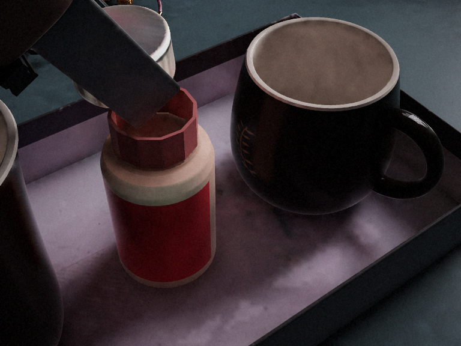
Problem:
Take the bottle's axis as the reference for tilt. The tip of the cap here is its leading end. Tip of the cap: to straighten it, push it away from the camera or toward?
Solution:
Toward
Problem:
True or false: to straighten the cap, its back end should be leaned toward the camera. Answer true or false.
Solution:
false
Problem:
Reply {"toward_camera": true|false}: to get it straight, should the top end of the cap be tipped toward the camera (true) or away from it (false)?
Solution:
{"toward_camera": false}
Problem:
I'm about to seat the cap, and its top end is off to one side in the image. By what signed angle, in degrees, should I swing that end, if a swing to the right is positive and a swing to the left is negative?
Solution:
4.7°
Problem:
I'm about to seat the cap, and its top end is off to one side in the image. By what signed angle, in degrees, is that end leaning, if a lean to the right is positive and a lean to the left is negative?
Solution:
-4.7°
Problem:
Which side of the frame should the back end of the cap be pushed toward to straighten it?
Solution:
Right
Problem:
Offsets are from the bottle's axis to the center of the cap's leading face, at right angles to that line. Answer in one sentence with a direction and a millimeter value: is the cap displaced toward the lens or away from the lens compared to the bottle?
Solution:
It is displaced 16.5 mm away from the lens.
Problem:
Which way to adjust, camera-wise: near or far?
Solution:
Near.
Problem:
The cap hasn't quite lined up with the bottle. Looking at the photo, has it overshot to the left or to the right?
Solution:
It has overshot to the left.
